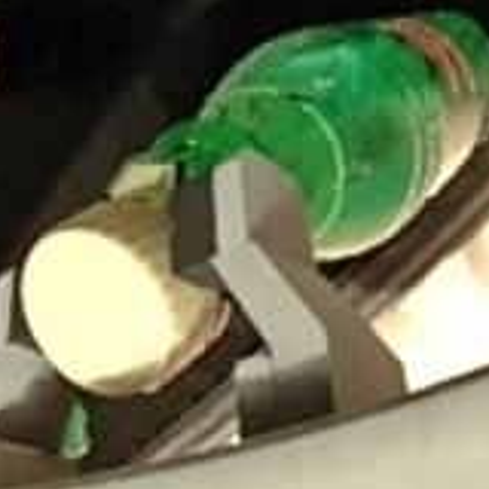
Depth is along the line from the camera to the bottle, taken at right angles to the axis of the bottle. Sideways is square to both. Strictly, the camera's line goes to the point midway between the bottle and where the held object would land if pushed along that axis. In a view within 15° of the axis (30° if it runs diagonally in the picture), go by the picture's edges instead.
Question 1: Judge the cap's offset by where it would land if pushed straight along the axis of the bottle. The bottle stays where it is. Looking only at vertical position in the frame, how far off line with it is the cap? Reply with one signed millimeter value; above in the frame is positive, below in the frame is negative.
-8.3 mm
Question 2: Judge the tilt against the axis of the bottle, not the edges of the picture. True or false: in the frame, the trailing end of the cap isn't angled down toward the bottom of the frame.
False
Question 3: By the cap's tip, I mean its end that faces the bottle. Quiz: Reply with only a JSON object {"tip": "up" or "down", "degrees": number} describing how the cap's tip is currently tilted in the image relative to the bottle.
{"tip": "up", "degrees": 3}
